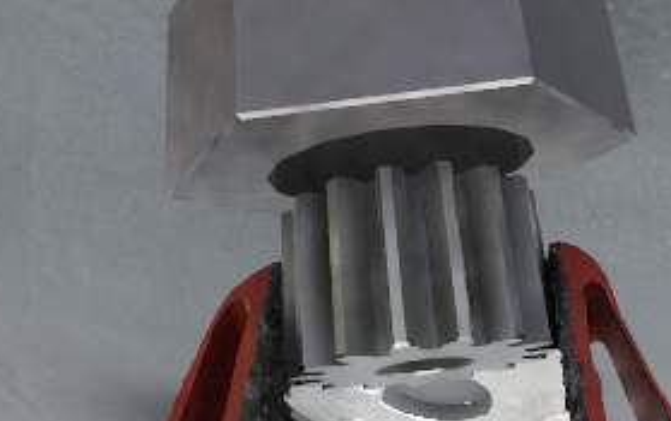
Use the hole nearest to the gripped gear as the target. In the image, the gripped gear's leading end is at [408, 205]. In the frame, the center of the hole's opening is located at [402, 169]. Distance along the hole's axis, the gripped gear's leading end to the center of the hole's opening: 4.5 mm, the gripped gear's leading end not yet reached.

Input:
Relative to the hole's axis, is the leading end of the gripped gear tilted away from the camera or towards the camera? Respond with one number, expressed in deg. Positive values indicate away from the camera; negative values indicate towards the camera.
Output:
4
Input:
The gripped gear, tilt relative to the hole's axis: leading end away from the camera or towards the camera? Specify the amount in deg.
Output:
4° away
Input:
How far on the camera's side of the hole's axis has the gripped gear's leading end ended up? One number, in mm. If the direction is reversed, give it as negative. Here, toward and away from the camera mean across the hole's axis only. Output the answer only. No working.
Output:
-6.8
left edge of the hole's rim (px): [268, 184]
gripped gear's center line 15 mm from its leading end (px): [417, 297]
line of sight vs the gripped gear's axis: 73°
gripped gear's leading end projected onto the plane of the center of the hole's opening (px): [405, 179]
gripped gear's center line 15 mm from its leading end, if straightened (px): [418, 298]
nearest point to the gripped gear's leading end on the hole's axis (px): [405, 196]
